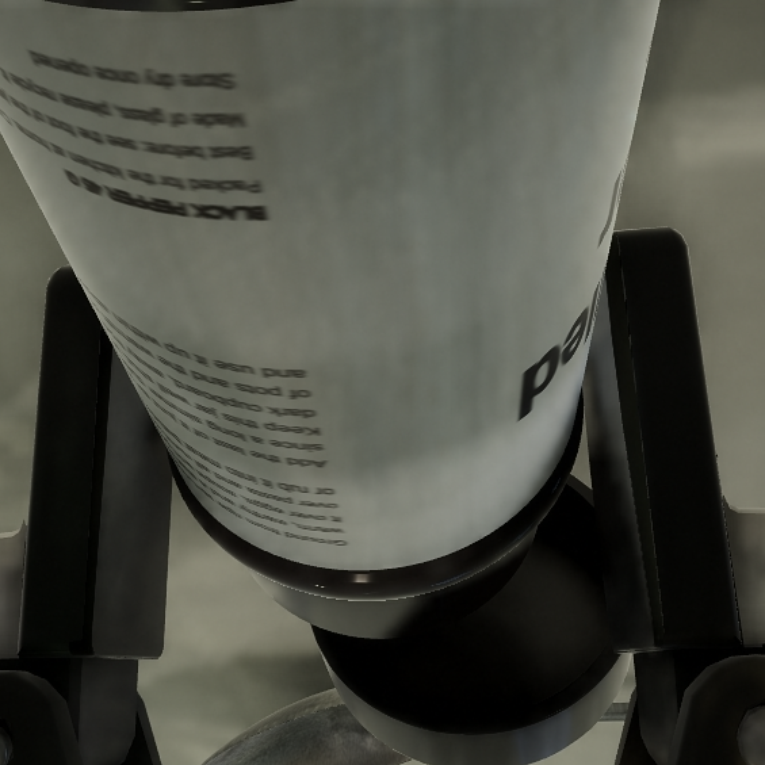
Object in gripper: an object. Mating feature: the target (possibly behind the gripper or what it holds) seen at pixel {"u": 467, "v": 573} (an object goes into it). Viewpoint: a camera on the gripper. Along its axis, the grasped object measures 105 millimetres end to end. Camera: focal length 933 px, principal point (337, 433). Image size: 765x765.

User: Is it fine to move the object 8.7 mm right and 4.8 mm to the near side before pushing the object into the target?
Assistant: Not yet. Tilt the object's tail end 3 degrees left and 10 degrees to the far side, pivoting on its leading end. Then make that move, and push it straight in.
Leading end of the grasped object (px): (382, 487)
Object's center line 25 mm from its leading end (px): (366, 375)
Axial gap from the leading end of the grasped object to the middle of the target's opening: 15.8 mm
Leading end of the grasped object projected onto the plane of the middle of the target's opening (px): (398, 555)
